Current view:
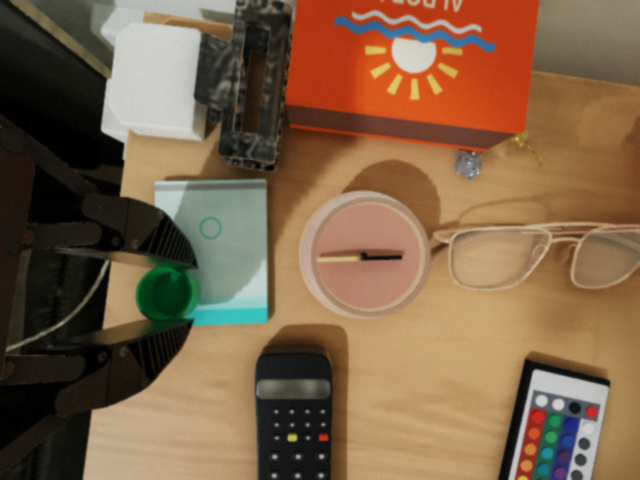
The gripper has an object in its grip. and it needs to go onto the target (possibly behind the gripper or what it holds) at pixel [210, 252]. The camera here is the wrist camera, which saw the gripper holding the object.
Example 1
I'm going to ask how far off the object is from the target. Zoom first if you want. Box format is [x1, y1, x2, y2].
[20, 120, 380, 480]
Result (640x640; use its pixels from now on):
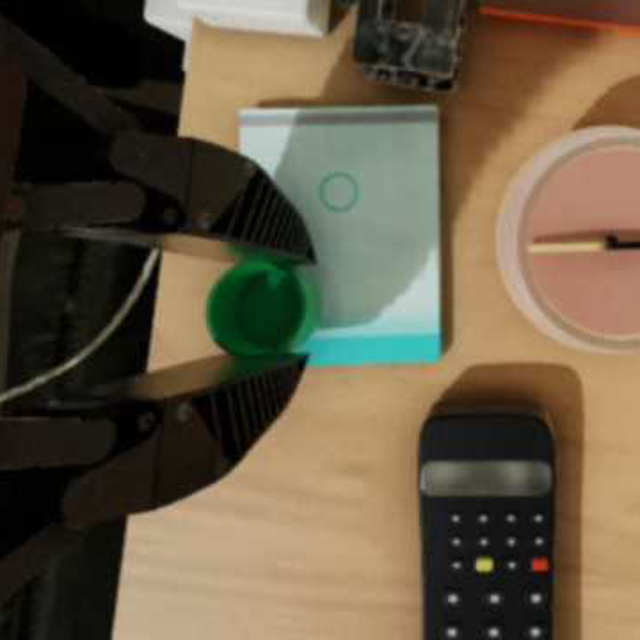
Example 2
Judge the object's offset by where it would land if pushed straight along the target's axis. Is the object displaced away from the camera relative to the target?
Yes
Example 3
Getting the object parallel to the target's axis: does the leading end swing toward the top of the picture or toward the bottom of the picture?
up
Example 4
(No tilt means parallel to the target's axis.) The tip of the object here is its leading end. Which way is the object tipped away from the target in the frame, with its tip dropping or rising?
dropping
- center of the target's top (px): (339, 235)
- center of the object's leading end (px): (278, 307)
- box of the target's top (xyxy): [238, 104, 439, 368]
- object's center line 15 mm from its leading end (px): (255, 308)
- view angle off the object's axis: 24°
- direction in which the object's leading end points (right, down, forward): [-0.02, 0.16, 0.99]
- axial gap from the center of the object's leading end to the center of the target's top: 5.8 mm
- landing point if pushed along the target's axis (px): (285, 304)
